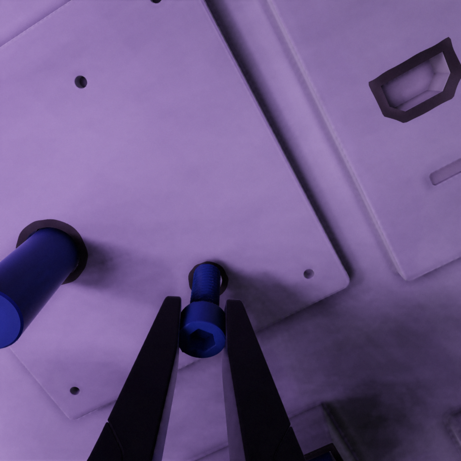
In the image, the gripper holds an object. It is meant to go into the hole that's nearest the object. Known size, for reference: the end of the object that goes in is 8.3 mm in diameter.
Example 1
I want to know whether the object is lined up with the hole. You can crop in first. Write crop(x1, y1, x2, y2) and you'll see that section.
crop(140, 220, 300, 380)
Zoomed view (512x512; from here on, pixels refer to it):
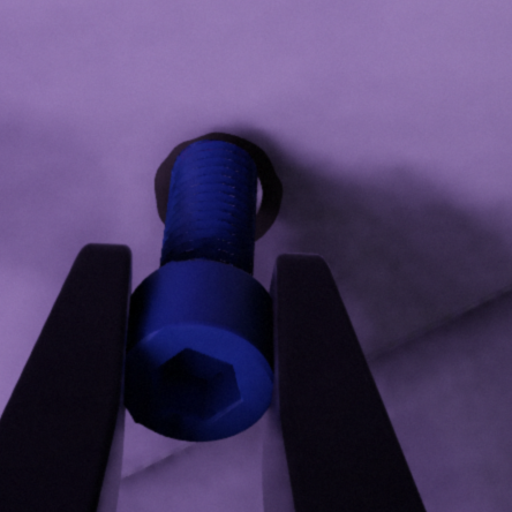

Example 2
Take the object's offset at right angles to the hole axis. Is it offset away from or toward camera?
Toward

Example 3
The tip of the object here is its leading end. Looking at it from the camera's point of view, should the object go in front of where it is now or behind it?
behind

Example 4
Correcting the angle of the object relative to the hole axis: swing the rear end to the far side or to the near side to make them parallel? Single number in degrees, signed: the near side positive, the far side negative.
11

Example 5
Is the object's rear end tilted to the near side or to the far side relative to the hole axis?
far side

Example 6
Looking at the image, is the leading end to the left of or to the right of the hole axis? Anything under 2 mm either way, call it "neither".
neither
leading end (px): (215, 170)
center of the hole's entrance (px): (217, 193)
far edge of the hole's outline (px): (213, 234)
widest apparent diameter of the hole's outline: 89 px
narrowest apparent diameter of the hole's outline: 80 px
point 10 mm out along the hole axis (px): (213, 240)
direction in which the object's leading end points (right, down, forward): [0.01, -0.50, 0.87]
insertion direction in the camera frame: [-0.01, -0.33, 0.95]

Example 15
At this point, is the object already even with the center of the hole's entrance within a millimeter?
no
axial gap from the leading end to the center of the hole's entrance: 4.4 mm
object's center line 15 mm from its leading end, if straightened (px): (207, 243)
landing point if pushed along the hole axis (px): (216, 151)
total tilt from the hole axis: 11°
